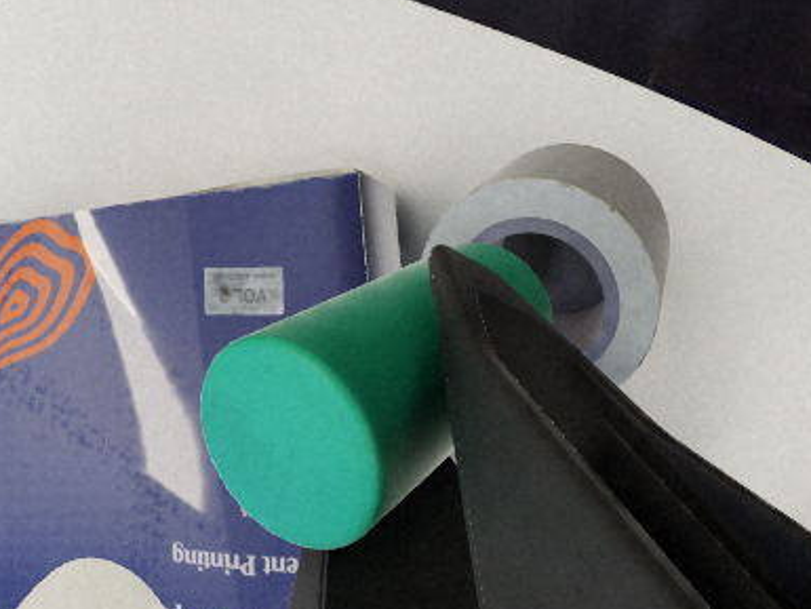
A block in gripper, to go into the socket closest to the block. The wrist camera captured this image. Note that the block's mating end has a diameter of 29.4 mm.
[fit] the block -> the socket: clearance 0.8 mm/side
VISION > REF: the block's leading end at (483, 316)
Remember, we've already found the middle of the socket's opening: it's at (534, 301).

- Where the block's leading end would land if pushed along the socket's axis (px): (507, 283)
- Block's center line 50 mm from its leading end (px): (328, 414)
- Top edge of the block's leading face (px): (488, 242)
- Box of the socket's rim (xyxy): [466, 232, 604, 365]
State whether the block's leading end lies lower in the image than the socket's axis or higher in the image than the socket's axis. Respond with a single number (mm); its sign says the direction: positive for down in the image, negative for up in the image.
-3.4
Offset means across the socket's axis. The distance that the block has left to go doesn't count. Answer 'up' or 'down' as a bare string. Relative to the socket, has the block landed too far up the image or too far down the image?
up
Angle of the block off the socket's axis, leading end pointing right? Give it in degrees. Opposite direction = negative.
+7
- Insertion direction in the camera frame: [0.36, -0.33, 0.87]
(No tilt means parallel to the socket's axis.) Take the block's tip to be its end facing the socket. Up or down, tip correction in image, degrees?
Up 6°
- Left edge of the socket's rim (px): (465, 291)
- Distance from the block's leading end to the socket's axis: 6.9 mm
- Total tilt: 10°
